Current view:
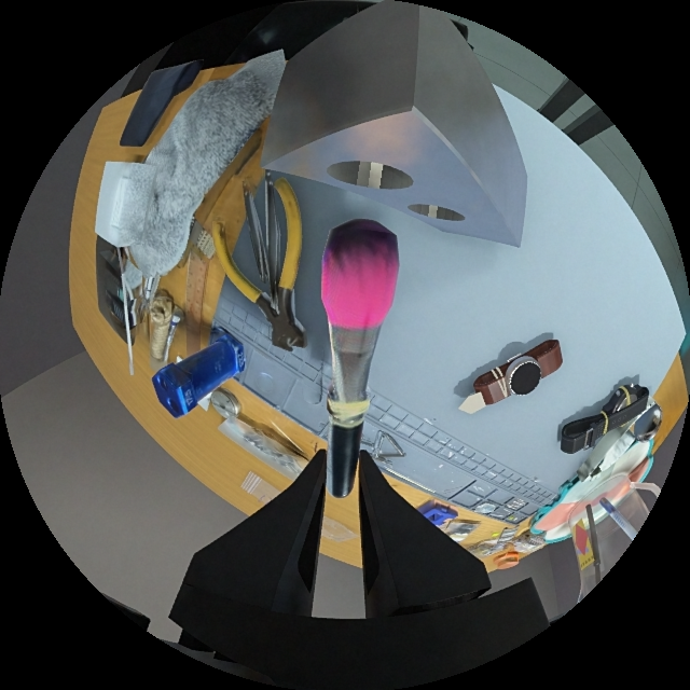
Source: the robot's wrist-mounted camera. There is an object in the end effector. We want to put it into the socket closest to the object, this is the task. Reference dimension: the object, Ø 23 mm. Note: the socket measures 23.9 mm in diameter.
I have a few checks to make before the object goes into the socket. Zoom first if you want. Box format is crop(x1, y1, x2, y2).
crop(160, 50, 580, 470)
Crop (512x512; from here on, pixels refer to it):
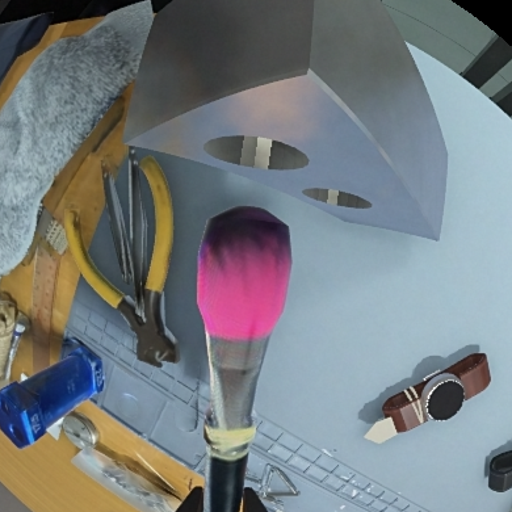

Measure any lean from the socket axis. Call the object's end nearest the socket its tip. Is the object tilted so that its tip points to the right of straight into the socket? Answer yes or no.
no

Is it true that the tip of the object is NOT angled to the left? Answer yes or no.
no

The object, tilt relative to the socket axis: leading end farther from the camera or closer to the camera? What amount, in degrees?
Farther, 1°

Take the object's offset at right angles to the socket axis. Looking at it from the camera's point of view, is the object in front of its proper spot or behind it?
behind

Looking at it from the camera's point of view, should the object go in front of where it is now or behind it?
front
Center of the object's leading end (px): [249, 208]
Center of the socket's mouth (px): [256, 155]
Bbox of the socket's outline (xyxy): [203, 135, 308, 170]
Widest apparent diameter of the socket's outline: 106 px
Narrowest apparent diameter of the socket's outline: 31 px
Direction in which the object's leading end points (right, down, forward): [0.07, -0.92, -0.37]
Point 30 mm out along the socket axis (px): [238, 278]
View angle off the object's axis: 82°
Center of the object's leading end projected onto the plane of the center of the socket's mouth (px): [256, 160]
